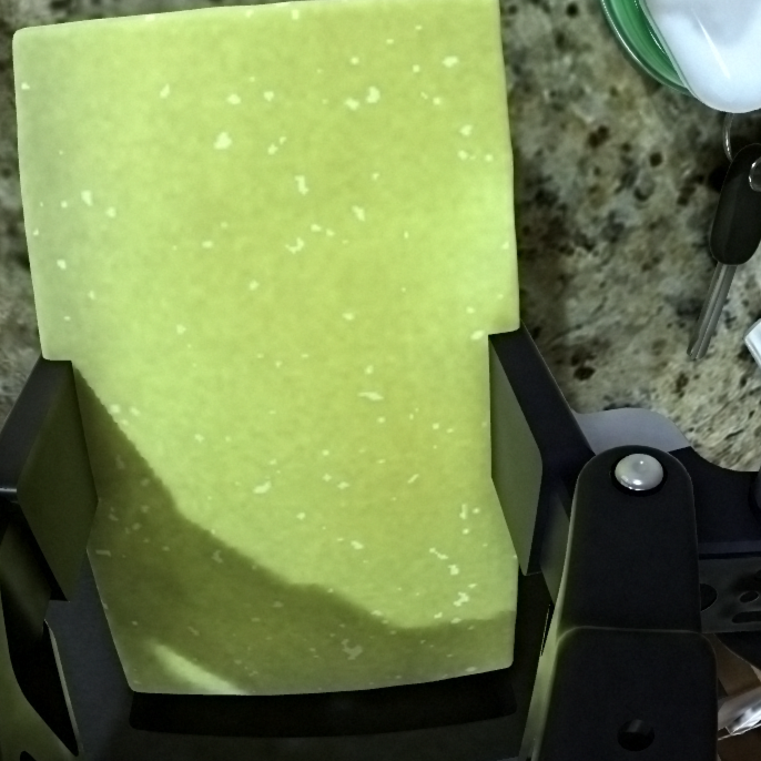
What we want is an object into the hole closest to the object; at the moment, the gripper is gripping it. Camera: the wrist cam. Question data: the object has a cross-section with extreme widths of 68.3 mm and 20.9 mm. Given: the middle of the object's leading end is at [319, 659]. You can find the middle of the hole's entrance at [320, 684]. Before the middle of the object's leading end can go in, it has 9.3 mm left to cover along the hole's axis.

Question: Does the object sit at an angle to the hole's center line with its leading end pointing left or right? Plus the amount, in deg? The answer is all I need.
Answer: right, 1°
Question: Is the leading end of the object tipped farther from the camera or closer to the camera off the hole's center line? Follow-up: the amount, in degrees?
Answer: closer, 12°
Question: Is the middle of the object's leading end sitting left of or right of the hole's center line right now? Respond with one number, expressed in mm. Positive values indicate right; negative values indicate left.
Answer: 0
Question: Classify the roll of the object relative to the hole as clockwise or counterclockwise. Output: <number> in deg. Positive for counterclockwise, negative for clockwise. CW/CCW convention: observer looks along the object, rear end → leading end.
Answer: 1
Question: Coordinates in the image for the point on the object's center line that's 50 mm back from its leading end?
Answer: [290, 435]
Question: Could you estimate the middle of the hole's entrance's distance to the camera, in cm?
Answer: 14.5 cm
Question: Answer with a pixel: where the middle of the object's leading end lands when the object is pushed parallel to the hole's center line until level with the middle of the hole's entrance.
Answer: [322, 683]
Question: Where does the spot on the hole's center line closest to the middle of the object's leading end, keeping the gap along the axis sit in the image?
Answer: [317, 661]
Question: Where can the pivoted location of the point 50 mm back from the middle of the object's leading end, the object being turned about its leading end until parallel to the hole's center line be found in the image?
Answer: [298, 471]
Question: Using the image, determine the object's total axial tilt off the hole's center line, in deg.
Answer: 12°
